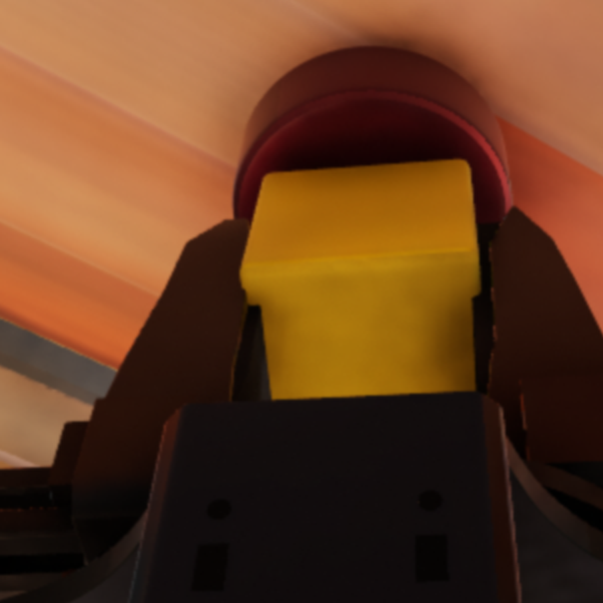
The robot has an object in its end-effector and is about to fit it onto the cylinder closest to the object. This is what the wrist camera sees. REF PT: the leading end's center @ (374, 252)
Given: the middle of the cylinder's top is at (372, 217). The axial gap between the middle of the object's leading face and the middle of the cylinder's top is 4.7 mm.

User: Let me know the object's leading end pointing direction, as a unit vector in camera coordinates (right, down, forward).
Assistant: [0.01, -0.41, 0.91]
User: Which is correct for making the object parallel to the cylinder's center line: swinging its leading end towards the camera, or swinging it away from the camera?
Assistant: towards
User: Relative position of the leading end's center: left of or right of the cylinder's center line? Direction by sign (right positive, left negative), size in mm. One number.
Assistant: 0.4
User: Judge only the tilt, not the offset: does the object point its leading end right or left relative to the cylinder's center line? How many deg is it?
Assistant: right, 1 degree
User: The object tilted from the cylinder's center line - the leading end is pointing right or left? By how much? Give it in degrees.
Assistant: right, 1 degree
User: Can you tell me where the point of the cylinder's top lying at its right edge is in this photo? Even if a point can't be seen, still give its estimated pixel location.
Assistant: (511, 219)
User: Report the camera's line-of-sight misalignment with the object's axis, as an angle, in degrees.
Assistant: 28 degrees
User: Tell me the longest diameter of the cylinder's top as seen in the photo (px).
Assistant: 276 px
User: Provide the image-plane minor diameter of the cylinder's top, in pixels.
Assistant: 229 px
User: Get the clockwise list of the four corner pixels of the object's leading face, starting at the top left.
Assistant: (262, 170), (468, 155), (480, 329), (286, 343)
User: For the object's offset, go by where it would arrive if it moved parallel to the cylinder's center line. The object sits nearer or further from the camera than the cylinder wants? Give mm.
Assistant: Further, 3.1 mm.
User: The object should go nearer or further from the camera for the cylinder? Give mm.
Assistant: Nearer, 3.1 mm.
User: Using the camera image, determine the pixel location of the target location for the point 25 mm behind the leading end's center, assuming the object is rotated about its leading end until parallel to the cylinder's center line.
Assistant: (372, 363)
